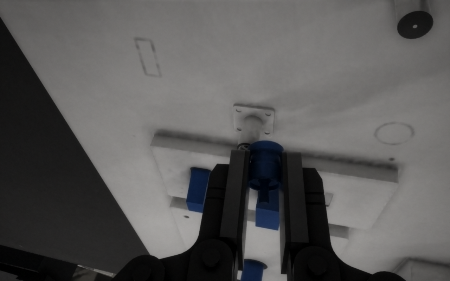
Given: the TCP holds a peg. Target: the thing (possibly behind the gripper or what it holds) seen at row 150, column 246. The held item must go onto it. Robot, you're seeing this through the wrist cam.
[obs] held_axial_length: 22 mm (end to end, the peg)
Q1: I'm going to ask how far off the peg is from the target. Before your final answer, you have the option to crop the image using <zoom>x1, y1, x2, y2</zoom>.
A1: <zoom>190, 120, 310, 240</zoom>
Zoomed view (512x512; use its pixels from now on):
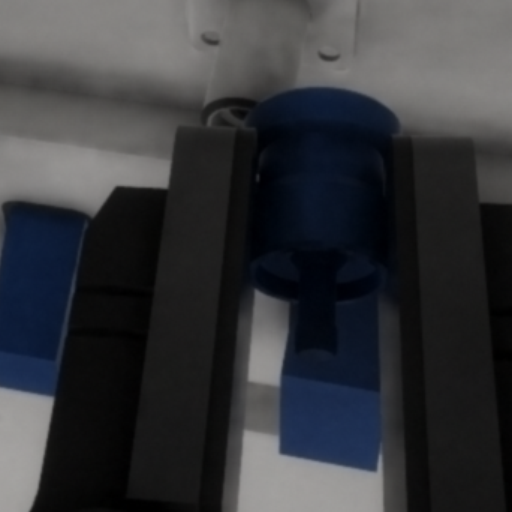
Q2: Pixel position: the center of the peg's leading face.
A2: [321, 124]
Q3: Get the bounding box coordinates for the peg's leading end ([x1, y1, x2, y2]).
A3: [243, 84, 401, 162]
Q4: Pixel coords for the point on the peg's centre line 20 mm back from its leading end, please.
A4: [316, 331]
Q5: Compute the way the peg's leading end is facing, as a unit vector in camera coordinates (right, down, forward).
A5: [0.08, -0.86, 0.51]
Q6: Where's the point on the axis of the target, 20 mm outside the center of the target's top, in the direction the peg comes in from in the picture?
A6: [201, 311]
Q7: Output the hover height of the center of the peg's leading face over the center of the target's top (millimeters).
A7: 2.1 mm
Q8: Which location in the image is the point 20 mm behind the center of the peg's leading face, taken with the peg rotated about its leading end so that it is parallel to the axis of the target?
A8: [285, 316]
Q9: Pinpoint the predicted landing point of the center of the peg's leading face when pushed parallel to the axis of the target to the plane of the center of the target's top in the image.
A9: [325, 106]
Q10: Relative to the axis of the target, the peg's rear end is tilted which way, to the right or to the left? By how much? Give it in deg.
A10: right, 8°
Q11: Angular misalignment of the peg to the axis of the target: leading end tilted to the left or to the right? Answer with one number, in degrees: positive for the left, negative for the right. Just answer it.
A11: 8
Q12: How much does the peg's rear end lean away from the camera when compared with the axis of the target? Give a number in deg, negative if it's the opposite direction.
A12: 6
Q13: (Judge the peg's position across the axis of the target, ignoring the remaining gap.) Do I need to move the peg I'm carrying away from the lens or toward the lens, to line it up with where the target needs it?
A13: I need to move it away from the lens.
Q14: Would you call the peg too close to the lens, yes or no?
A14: Yes
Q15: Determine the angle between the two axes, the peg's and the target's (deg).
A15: 10°
